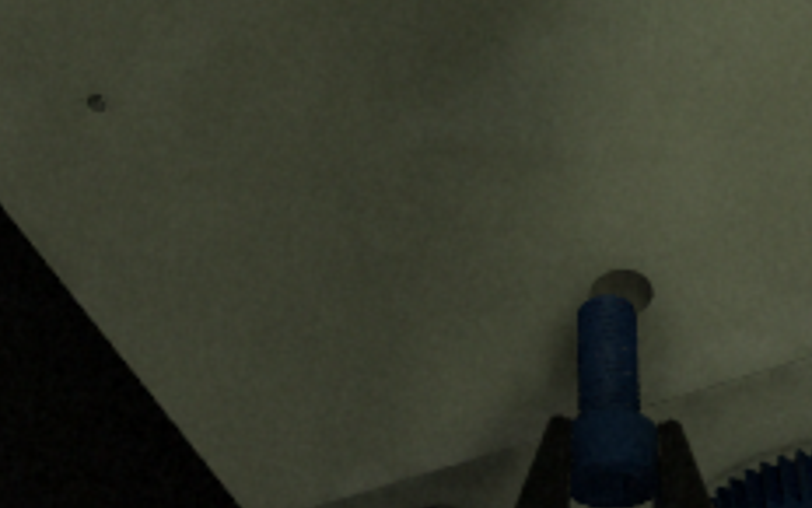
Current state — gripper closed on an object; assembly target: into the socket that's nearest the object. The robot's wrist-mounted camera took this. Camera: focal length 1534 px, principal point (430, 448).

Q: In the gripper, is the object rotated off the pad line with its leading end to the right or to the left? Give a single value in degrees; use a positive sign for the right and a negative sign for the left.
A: -3

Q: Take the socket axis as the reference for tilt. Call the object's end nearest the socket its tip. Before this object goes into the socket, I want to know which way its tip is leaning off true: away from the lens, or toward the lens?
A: Toward the lens

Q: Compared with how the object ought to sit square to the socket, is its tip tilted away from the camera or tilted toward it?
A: Toward it

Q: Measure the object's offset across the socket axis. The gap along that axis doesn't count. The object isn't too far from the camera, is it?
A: No, it isn't.

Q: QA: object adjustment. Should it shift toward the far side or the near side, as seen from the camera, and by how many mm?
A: Far side, 5.1 mm
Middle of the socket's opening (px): (621, 295)
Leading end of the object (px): (607, 313)
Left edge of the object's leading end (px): (576, 314)
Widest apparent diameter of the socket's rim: 62 px
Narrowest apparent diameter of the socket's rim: 48 px
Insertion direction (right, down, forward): [0.05, -0.70, 0.71]
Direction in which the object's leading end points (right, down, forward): [0.03, -0.85, 0.53]
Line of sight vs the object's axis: 53 degrees
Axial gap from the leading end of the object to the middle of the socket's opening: 10.1 mm
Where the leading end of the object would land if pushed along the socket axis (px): (604, 268)
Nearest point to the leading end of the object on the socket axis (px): (624, 339)
